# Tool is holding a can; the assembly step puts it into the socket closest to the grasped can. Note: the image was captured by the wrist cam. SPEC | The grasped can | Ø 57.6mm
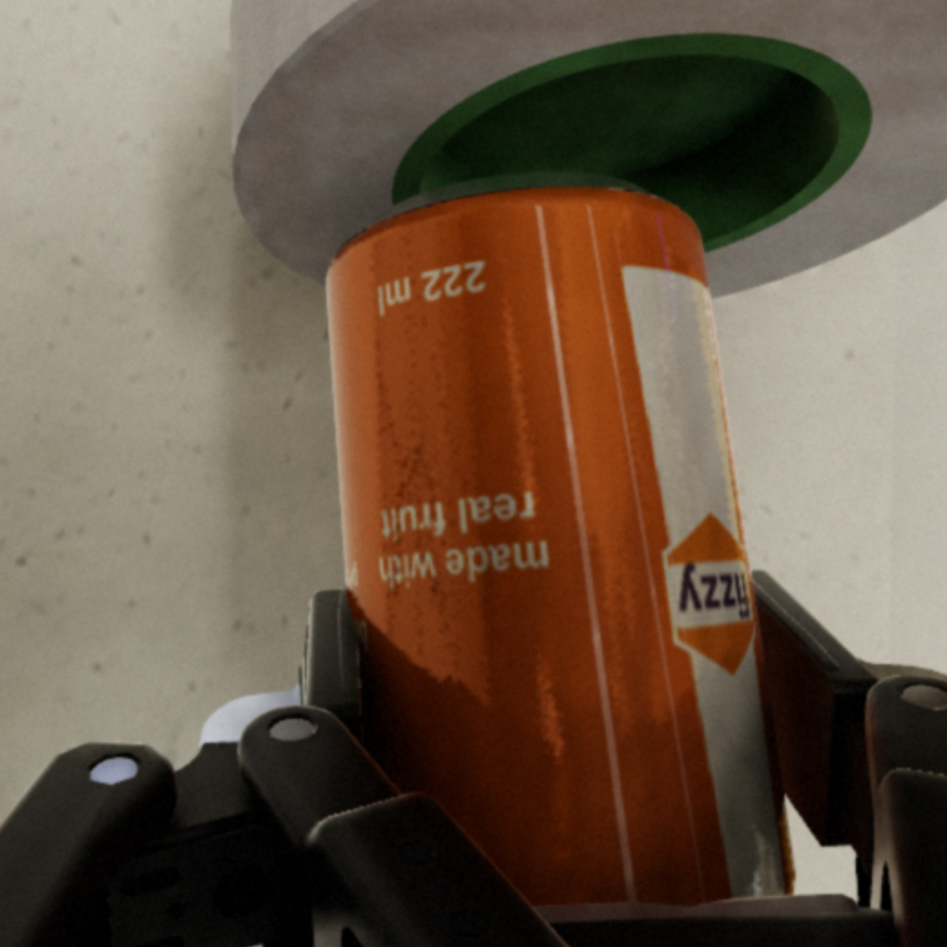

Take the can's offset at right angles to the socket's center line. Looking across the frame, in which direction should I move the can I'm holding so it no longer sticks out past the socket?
To the right.

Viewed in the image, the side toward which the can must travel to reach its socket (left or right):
Right

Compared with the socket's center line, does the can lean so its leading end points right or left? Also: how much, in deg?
right, 1°

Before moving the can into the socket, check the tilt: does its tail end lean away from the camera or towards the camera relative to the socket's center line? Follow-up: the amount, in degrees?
away, 7°

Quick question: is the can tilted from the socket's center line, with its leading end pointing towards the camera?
yes

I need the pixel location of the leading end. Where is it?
[505, 229]

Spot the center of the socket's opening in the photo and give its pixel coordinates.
[621, 179]

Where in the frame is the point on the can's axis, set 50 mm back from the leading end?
[539, 550]

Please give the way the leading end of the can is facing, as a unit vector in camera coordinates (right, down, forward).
[-0.07, -0.97, 0.21]

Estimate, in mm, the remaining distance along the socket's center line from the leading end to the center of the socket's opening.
5.5 mm

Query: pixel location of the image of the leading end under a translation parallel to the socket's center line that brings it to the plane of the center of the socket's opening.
[502, 198]
